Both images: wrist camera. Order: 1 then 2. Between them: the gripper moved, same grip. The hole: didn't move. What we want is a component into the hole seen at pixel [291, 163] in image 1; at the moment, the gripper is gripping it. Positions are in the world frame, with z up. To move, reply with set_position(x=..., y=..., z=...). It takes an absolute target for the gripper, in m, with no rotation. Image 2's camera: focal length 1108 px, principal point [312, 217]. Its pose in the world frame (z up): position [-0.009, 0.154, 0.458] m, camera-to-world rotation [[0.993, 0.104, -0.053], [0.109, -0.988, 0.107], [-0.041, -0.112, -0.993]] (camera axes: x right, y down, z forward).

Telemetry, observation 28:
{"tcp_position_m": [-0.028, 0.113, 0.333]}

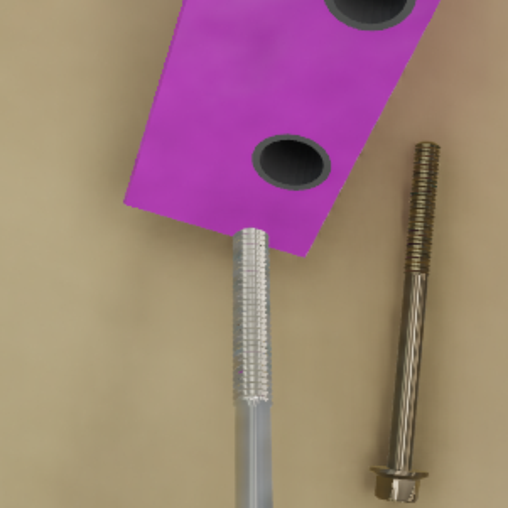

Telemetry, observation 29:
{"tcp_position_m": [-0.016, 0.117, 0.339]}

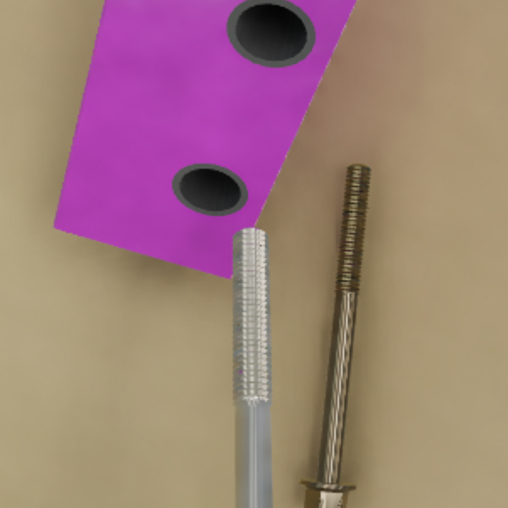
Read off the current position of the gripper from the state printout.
[-0.016, 0.117, 0.339]

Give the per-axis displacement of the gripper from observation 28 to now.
[0.012, 0.004, 0.006]
